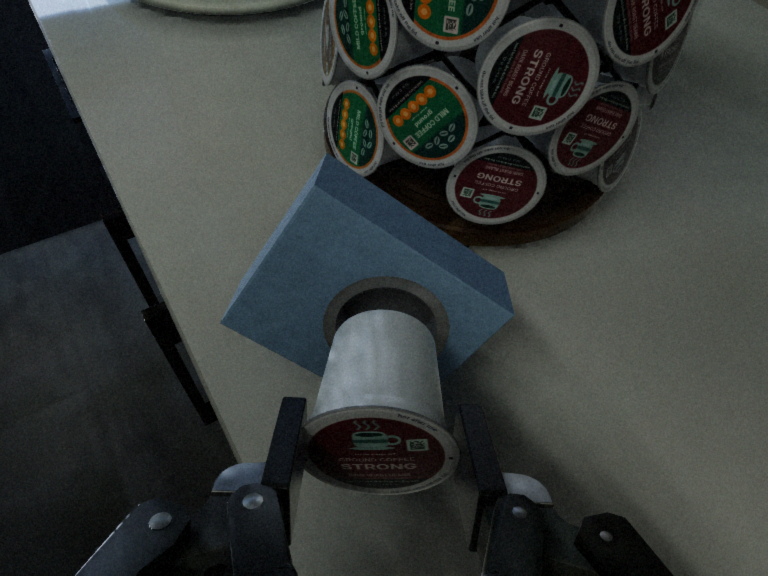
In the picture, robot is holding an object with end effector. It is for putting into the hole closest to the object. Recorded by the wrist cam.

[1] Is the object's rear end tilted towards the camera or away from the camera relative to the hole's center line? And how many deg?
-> 10° away
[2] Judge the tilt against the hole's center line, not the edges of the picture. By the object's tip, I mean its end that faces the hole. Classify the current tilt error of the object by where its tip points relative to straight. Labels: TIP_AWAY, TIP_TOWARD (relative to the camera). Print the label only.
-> TIP_TOWARD
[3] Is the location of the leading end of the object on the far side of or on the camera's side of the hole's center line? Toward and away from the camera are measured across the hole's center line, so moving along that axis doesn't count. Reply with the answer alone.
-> Camera's side
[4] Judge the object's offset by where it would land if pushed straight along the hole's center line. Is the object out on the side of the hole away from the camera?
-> No
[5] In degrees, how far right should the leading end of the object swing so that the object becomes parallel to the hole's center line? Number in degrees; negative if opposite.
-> 0
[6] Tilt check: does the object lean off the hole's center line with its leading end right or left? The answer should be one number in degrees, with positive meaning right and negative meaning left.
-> 0
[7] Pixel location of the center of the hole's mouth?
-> (385, 329)
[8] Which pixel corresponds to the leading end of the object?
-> (384, 342)
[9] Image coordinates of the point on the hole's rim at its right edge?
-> (437, 333)
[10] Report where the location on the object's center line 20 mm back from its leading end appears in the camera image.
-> (380, 388)
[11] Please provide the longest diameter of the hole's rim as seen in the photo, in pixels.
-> 101
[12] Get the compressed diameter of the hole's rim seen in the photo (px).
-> 80
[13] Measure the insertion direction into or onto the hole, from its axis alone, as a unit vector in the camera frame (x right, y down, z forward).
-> [0.05, -0.56, 0.83]
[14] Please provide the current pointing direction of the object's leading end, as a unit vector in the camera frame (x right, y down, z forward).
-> [0.06, -0.69, 0.72]
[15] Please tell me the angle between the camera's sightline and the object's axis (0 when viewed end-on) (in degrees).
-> 50
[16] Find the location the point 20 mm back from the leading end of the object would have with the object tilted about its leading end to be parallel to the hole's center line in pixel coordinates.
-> (381, 382)
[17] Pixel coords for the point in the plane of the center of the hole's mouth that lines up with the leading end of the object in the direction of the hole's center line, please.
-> (386, 316)
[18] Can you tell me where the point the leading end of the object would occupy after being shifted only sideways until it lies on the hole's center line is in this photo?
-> (383, 356)
